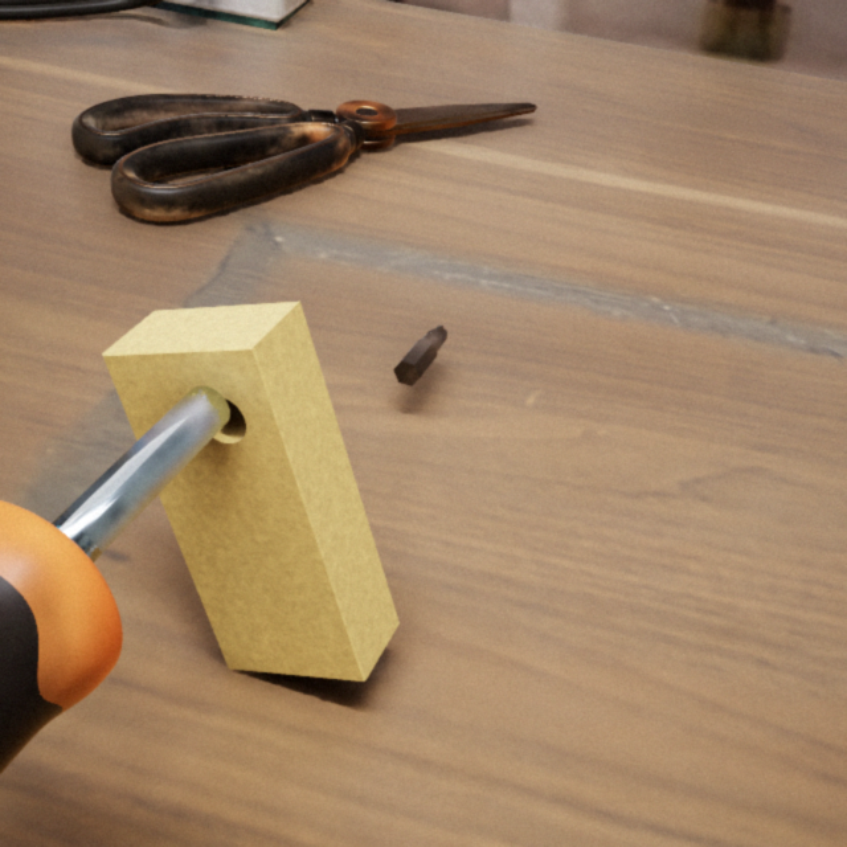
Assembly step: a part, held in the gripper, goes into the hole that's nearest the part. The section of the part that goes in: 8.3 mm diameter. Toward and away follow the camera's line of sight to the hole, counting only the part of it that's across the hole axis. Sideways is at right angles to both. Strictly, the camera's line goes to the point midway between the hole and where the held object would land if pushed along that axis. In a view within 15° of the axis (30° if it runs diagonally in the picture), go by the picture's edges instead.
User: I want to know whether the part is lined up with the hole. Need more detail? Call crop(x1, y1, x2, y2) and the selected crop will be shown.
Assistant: crop(110, 320, 300, 510)
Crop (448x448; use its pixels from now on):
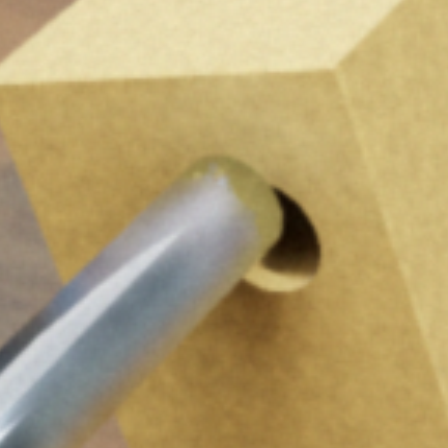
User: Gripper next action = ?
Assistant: Move the part 3.1 mm to the right and 2.5 mm away from the viewer. Then guide it straight in.
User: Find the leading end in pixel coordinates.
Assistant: (233, 203)
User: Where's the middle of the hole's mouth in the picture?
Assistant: (262, 235)
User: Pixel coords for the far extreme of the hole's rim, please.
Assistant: (229, 268)
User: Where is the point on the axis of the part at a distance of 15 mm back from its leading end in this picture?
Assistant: (122, 315)
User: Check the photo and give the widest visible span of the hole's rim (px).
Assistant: 133 px
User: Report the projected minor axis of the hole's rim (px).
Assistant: 93 px
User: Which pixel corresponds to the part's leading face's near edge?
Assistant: (262, 174)
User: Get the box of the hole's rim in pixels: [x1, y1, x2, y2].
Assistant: [204, 178, 320, 291]
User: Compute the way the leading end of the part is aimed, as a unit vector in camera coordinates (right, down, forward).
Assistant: [0.37, -0.52, 0.77]
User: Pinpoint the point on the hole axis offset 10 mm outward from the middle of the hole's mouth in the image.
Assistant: (192, 307)
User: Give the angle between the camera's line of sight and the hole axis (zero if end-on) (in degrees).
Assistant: 45.2 degrees
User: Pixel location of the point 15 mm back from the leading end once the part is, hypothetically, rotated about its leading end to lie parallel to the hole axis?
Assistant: (124, 313)
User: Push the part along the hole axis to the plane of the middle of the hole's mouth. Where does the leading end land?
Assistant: (248, 188)
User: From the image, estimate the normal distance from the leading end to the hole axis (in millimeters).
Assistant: 4.0 mm
